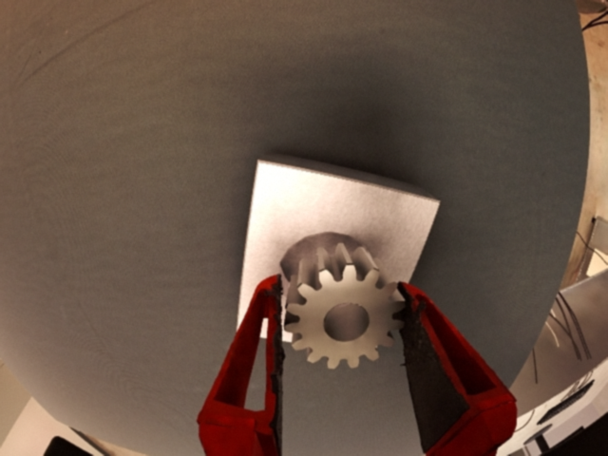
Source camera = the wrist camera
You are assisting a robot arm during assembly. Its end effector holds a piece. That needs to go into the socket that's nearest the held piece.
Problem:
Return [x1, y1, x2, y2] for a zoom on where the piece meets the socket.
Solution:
[220, 210, 450, 440]
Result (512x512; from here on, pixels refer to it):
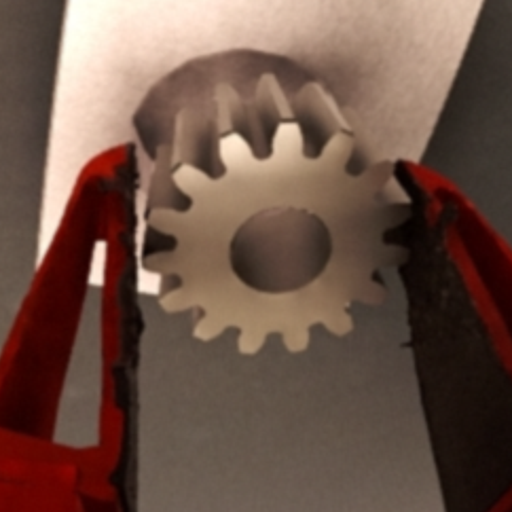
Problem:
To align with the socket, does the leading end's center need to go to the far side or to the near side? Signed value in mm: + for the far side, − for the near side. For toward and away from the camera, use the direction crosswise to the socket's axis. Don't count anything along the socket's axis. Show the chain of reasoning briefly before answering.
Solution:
Leading end at (264, 181), socket at (236, 148)
Gap along the axis ≈ 12.9 mm
Pushed straight in, it lands at (256, 144)
Its miss has a component of 0.4 px to the near side
Scale that way ≈ 4.02 px/mm
Offset = 0.4 / 4.02 = 0.1 mm
=> 0.1
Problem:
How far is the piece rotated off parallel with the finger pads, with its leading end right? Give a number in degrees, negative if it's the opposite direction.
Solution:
0
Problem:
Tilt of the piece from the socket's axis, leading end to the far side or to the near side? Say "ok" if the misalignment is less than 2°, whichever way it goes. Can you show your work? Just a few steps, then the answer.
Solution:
Leading end at (264, 181)
20 mm back along its center line: (276, 233)
If it were straight, that would be at (278, 252)
The difference has a component of 17.2 px to the near side
At about 4.5 px/mm, that's 17.2 / 4.5 = 3.8 mm
Its tail end leans asin(3.8 / 20) = 11° that way, so its leading end points to the far side
=> far side
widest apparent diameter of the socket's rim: 216 px
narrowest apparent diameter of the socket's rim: 181 px
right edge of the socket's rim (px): (343, 128)
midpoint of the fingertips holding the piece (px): (270, 187)
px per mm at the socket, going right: 4.8
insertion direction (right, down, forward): [-0.01, -0.38, 0.92]
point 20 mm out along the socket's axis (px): (245, 208)
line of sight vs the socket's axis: 33°
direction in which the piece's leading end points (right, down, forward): [0.02, -0.20, 0.98]
